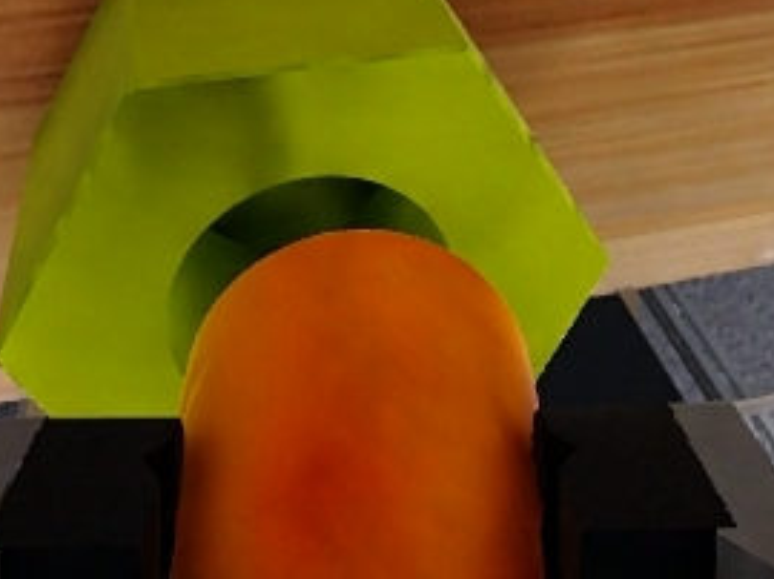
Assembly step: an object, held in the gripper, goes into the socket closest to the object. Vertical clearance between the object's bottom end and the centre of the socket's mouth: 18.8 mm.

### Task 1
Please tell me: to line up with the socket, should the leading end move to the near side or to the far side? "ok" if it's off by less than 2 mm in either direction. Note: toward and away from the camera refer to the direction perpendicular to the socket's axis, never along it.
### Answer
far side
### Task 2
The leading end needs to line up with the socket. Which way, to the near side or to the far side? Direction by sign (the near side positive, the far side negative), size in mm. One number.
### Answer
-6
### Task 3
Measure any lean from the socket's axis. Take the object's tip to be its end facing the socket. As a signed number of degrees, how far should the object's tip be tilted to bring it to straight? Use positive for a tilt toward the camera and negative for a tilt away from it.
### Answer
+8°
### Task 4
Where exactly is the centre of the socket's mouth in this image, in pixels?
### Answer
[317, 310]
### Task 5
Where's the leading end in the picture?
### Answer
[362, 389]
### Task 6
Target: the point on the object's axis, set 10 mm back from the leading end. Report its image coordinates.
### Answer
[364, 469]
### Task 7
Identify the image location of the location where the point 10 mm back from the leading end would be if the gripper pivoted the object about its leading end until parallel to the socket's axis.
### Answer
[384, 479]
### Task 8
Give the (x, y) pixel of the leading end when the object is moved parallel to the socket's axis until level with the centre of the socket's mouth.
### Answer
[331, 259]
